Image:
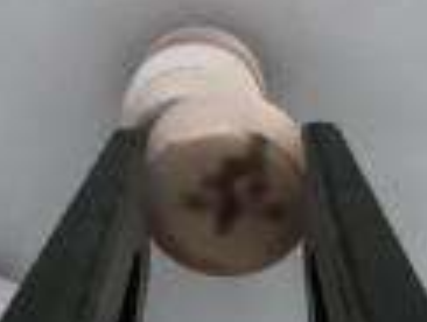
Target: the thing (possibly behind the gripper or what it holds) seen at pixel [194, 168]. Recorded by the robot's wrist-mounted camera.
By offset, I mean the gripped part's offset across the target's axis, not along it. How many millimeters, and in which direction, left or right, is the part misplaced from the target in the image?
5 mm, right

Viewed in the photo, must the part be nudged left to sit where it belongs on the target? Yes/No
Yes

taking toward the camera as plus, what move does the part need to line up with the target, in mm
-3 mm
